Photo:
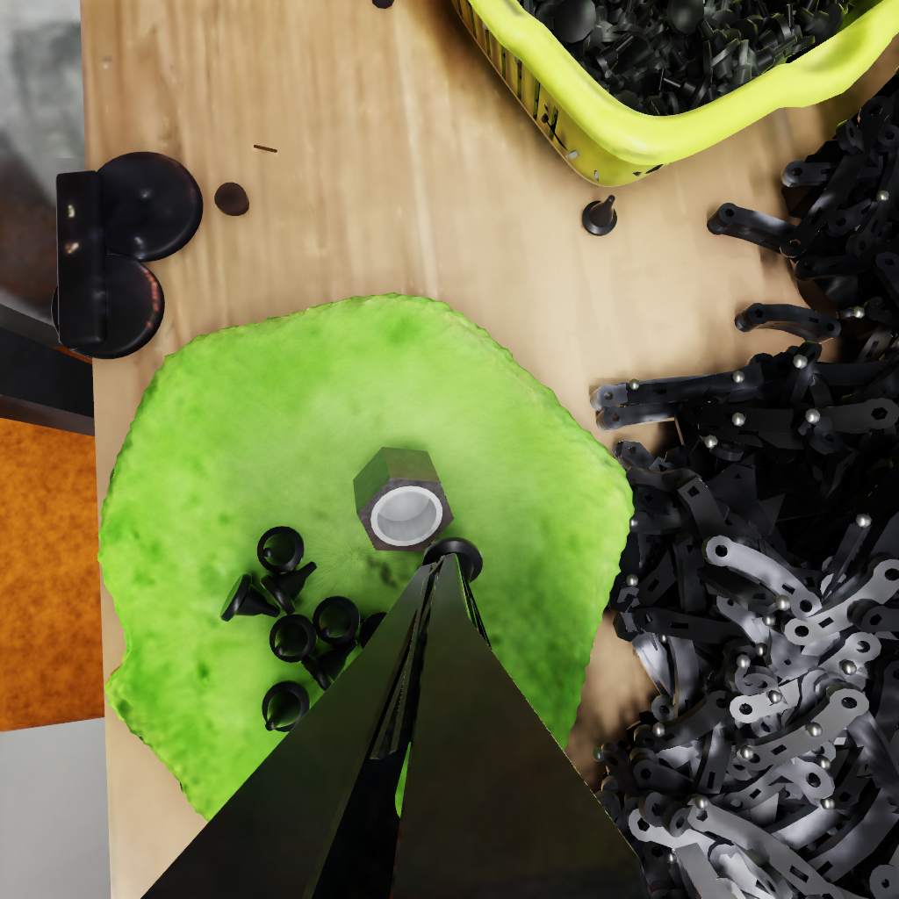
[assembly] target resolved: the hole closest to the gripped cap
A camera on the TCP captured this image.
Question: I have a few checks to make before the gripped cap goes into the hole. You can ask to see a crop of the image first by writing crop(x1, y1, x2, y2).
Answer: crop(320, 410, 510, 600)
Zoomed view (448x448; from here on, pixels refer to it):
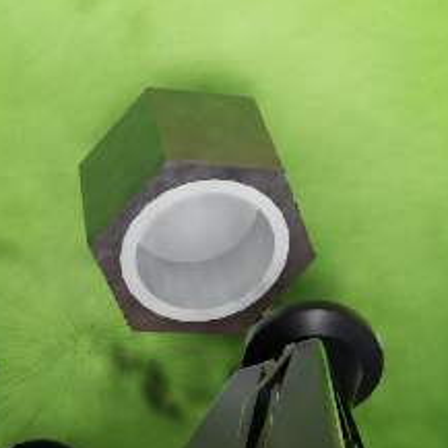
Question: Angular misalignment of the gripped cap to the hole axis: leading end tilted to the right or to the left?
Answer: Right
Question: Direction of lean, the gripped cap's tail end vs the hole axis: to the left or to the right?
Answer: Left
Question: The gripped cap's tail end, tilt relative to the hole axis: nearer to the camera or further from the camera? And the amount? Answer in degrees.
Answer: 3° nearer
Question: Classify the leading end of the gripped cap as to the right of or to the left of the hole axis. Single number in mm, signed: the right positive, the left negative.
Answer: 8
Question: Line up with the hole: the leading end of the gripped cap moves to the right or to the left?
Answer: Left
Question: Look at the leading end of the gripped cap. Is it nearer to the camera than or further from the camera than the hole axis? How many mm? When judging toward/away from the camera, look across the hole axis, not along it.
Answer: 5 mm further
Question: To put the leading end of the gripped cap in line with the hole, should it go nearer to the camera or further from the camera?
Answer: Nearer
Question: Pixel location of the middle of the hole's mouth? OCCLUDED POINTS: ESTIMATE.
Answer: (206, 252)
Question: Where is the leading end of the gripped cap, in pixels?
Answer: (312, 350)
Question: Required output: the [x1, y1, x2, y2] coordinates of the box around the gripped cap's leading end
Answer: [242, 293, 381, 403]
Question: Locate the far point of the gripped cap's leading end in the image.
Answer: (326, 401)
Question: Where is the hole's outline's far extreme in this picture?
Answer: (224, 305)
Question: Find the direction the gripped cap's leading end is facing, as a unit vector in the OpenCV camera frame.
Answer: [-0.05, -0.47, 0.88]
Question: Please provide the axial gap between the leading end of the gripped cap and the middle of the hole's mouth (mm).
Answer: 17
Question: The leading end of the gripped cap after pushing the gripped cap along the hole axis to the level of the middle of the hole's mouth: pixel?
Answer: (279, 261)
